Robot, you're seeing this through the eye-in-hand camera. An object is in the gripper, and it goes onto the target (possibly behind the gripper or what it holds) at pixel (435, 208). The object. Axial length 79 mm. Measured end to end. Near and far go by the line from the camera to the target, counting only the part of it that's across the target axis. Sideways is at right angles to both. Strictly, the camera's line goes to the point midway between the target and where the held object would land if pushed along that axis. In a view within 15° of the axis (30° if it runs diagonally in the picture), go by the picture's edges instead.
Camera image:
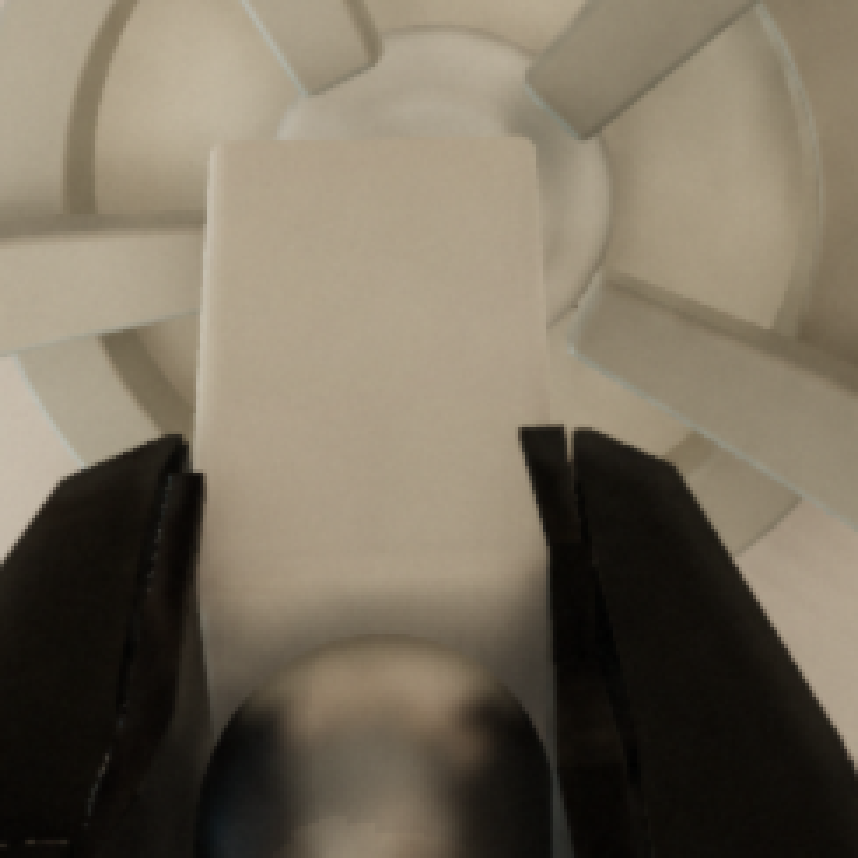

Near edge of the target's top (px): (480, 91)
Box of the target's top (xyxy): [311, 83, 563, 329]
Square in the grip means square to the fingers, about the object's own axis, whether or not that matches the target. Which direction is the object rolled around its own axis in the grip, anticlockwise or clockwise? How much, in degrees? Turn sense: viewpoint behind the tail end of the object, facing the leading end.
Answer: Clockwise, 1°
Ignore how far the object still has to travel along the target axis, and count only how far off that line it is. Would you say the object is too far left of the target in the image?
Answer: Yes
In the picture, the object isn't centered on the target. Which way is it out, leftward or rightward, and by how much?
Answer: Leftward, 4.1 mm
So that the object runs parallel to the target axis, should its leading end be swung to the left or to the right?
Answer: Right
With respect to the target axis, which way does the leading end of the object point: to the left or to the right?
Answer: Left
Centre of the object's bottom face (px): (376, 273)
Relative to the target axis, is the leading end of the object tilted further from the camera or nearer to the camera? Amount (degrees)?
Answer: Nearer, 10°
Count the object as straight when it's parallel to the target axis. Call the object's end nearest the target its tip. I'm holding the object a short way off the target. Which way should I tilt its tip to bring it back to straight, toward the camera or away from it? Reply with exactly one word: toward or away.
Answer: away
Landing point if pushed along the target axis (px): (404, 204)
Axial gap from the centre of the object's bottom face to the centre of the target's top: 26.3 mm
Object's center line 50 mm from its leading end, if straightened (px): (282, 494)
